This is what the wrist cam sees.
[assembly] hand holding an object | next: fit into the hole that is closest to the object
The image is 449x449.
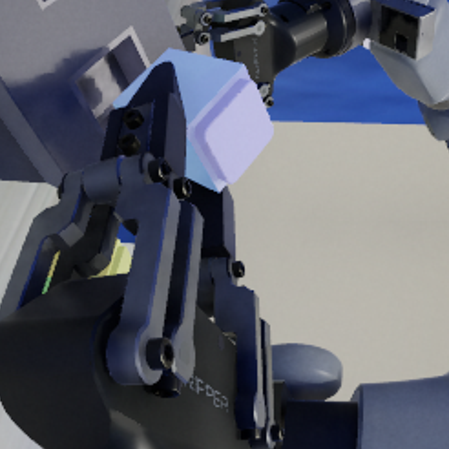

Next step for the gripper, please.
Tilt the object's back end 6 degrees up in the image and 3 degrees away from the camera, pivoting on its leading end. Twist it 5 degrees clockwise, as seen from its back end. Shift the object 3.4 mm up in the image and 1.9 mm towards the camera. Then push it straight in.
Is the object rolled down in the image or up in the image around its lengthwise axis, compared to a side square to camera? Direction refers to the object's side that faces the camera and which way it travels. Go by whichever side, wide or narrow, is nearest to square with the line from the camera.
up
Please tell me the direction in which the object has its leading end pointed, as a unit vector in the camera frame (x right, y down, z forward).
[-0.65, -0.26, 0.72]
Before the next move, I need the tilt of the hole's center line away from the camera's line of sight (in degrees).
39 degrees
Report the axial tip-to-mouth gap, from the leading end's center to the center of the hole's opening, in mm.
22.6 mm
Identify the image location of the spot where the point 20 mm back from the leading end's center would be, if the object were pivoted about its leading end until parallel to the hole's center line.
[197, 112]
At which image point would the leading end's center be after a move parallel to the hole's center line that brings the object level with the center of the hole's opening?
[122, 97]
